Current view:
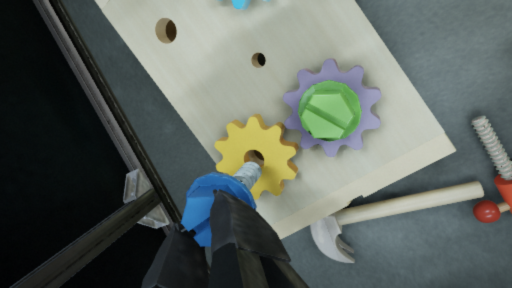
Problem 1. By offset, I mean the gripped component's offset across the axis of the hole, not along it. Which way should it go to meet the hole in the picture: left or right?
Left

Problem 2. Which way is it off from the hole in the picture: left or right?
Right
